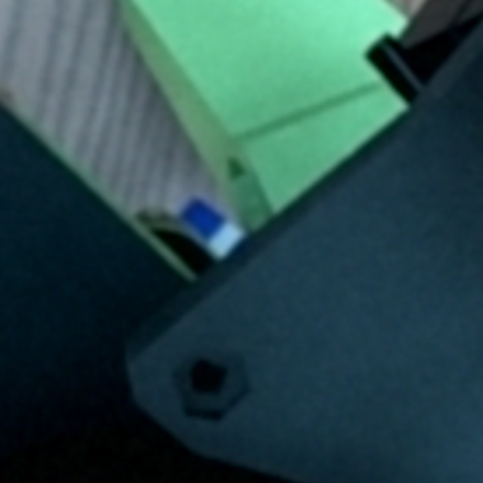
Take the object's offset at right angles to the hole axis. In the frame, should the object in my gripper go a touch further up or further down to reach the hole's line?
up
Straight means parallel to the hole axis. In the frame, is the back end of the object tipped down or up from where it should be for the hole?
down
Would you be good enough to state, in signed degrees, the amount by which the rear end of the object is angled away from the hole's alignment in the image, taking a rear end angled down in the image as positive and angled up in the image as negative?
+25°
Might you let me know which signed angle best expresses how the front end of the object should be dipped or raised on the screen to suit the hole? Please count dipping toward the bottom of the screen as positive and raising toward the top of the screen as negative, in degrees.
+25°
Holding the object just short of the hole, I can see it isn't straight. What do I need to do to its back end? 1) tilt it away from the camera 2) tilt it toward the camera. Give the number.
2
